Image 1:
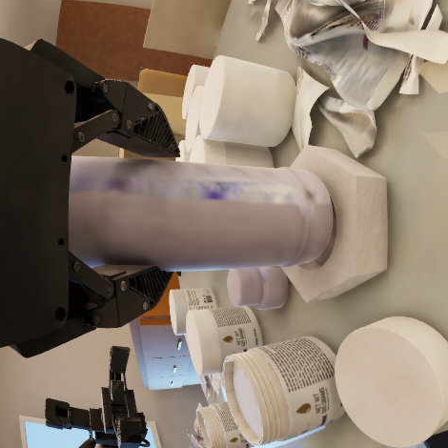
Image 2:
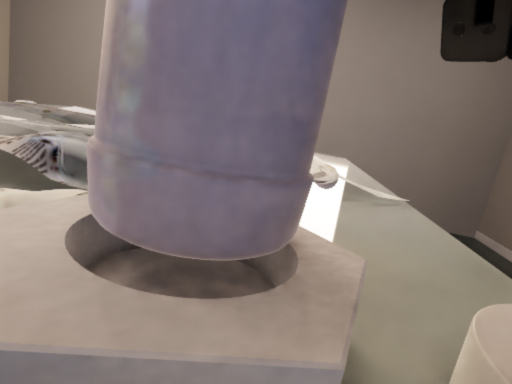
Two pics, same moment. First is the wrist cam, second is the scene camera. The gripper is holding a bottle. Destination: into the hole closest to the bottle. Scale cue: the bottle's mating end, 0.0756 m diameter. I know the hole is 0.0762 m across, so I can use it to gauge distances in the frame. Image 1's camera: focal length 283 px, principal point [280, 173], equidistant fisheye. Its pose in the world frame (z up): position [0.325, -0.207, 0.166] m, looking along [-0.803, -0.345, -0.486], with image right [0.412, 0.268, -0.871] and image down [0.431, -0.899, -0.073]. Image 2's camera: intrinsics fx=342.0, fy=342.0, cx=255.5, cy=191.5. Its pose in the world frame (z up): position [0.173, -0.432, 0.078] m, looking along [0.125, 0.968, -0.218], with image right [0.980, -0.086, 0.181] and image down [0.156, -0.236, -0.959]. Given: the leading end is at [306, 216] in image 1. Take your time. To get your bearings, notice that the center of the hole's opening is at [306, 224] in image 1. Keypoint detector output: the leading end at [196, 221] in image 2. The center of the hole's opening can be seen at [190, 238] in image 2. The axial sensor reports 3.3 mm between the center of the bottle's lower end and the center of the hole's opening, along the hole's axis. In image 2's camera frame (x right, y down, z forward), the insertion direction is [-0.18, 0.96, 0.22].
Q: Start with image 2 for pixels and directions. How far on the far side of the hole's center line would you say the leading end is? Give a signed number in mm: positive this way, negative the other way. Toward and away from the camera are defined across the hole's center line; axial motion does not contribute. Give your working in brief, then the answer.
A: Image 2: leading end at [196, 221], hole at [190, 238]
Image 1: leading end at [306, 216], hole at [306, 224]
Let g be the gap along the axis, d the offset away from image 2's camera, and s the offset to the right in image 2
s ≈ 1.4 mm
In image 2 it looks 6.2 mm out along the axis: 0.93 g + 0.37 d = 6.2
In image 1 it looks -6.4 mm across the axis (down is positive): -0.84 d + 0.55 s = -6.4
Solving: g = 3.3 mm, d = 8.5 mm
Final answer: +8.5
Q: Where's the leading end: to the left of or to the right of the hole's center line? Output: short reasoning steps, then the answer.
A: Leading end at [196, 221], hole at [190, 238]
Gap along the axis ≈ 3.3 mm
Pushed straight in, it lands at [195, 230]
Its miss has a component of 3.9 px right
Scale that way ≈ 2.82 px/mm
Offset = 3.9 / 2.82 = 1.4 mm
Final answer: Right
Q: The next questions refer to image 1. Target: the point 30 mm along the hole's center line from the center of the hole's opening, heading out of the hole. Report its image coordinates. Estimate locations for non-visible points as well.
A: [274, 225]
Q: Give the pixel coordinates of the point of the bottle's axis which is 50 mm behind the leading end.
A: [249, 217]
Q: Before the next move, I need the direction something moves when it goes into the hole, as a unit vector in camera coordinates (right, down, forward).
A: [0.87, 0.07, 0.49]
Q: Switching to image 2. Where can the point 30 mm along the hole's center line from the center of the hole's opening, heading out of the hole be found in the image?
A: [202, 153]
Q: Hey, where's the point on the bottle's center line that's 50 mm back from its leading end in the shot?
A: [218, 82]
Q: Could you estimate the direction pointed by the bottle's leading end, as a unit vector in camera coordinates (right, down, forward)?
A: [-0.19, 0.96, 0.22]
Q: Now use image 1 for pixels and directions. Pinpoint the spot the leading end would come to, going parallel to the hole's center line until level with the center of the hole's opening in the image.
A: [310, 216]
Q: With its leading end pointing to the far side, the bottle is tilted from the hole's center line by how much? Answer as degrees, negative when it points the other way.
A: 0
